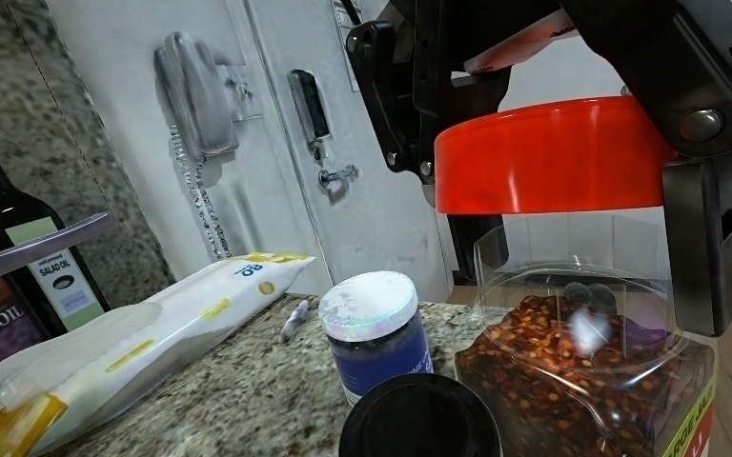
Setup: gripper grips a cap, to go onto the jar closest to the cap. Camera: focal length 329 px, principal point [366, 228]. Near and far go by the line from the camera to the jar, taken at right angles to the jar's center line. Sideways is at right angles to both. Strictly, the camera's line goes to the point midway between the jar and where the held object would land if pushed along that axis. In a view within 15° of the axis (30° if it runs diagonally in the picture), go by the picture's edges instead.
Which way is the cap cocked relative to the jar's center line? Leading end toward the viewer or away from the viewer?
toward
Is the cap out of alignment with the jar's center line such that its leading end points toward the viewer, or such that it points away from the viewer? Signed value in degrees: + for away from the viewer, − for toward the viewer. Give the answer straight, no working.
-17
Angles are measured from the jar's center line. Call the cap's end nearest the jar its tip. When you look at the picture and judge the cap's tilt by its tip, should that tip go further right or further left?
The tip should go further right.
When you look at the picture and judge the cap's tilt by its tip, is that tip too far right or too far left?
The tip is too far left.
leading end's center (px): [539, 207]
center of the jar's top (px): [563, 243]
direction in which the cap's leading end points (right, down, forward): [0.06, 1.00, 0.08]
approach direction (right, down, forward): [0.24, 0.92, 0.31]
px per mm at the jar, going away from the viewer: 1.5
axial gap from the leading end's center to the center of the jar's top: 11.5 mm
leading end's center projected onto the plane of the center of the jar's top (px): [542, 244]
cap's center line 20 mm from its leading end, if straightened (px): [533, 135]
